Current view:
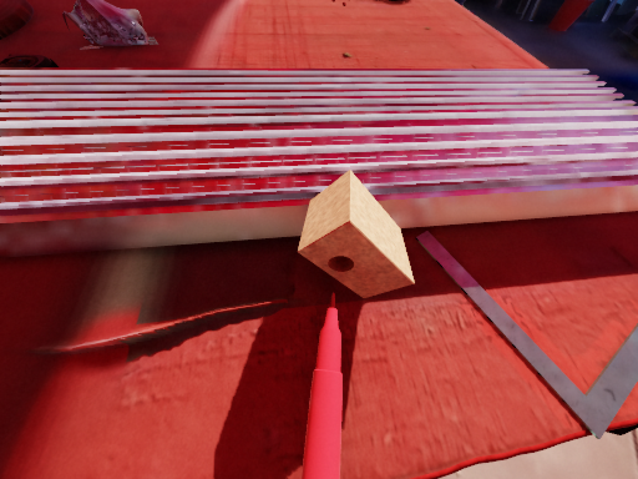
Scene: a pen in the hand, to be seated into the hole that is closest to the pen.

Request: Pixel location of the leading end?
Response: [333, 292]
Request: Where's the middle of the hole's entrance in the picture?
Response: [340, 264]
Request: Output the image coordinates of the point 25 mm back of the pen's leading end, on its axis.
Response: [329, 352]
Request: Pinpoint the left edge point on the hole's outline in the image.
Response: [327, 263]
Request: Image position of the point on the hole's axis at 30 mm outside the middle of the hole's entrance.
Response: [338, 315]
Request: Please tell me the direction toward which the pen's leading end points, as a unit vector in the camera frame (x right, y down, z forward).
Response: [0.11, -0.78, 0.62]
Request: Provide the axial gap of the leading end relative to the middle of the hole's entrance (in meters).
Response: 0.022
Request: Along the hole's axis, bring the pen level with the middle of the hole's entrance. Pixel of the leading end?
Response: [335, 255]
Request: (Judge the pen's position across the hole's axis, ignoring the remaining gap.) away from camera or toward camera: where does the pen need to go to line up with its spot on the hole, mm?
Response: away from camera, 7 mm
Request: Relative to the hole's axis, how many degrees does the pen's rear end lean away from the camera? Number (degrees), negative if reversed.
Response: 5
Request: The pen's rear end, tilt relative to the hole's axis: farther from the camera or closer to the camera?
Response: Farther
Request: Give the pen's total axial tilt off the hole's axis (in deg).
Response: 5
